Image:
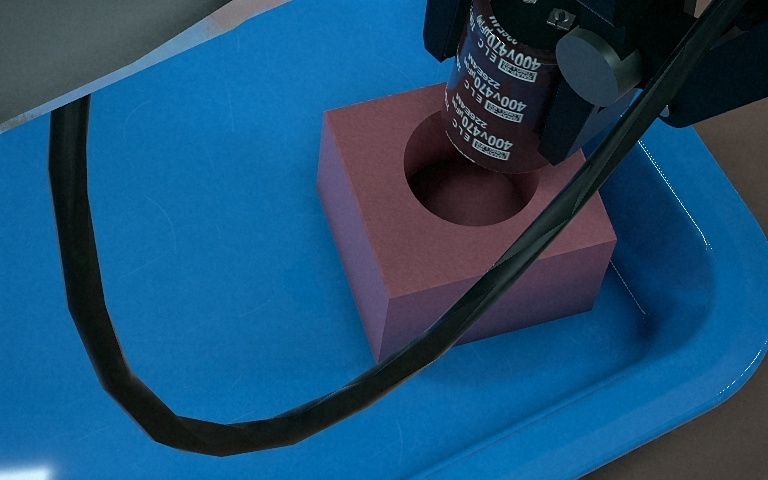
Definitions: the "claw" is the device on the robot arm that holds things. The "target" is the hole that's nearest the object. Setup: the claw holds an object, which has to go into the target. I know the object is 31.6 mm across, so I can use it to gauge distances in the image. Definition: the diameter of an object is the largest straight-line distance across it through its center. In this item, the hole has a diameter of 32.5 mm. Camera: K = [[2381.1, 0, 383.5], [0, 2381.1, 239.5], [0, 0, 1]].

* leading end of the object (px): (506, 119)
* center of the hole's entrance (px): (472, 164)
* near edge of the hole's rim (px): (458, 224)
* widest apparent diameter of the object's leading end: 133 px
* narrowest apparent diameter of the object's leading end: 109 px
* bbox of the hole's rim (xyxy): [403, 104, 540, 226]
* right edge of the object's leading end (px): (570, 136)
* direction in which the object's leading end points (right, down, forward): [-0.14, 0.50, 0.85]
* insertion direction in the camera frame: [-0.07, 0.44, 0.89]
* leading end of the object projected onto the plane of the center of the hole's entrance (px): (504, 126)
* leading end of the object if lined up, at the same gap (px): (473, 157)
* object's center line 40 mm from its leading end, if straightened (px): (527, 31)

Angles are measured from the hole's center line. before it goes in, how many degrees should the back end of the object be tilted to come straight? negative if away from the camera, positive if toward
+5°

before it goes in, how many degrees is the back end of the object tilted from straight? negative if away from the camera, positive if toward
-5°

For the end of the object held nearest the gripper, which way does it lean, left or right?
right

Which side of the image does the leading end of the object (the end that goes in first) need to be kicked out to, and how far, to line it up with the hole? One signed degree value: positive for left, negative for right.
-3°

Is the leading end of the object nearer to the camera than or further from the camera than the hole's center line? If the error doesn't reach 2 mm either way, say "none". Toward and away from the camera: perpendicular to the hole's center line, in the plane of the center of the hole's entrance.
further

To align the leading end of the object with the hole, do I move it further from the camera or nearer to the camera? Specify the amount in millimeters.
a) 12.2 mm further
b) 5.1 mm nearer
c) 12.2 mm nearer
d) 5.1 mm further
c

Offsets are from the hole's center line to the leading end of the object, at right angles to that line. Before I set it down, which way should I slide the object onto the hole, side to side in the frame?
Left
